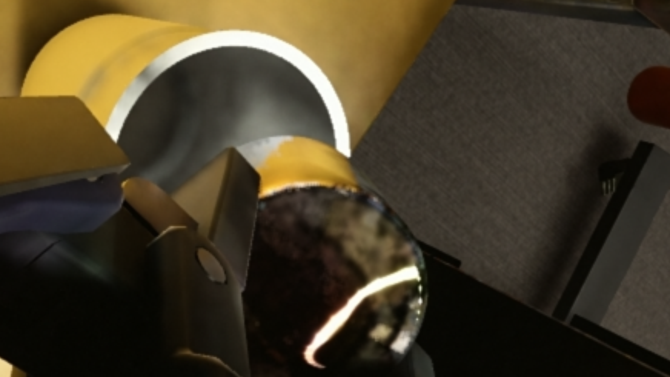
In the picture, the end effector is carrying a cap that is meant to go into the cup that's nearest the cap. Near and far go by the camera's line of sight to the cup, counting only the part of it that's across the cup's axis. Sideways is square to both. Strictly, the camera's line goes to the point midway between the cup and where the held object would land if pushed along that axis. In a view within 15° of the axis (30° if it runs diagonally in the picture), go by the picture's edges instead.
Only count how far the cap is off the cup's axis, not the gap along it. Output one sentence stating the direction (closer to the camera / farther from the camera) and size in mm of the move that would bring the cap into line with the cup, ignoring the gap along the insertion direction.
Move it 1 mm farther from the camera.
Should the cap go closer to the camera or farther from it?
Farther
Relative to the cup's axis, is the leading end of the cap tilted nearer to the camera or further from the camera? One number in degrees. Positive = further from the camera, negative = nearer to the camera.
15
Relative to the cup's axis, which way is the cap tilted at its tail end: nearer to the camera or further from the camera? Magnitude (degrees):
Nearer, 15°
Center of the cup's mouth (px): (228, 169)
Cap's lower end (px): (281, 236)
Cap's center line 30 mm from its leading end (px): (308, 306)
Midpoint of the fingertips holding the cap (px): (283, 287)
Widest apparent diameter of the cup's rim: 246 px
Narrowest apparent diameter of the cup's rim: 218 px
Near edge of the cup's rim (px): (126, 111)
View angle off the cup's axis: 27°
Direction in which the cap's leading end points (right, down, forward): [-0.12, -0.32, 0.94]
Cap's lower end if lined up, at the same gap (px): (303, 207)
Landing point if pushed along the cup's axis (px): (210, 193)
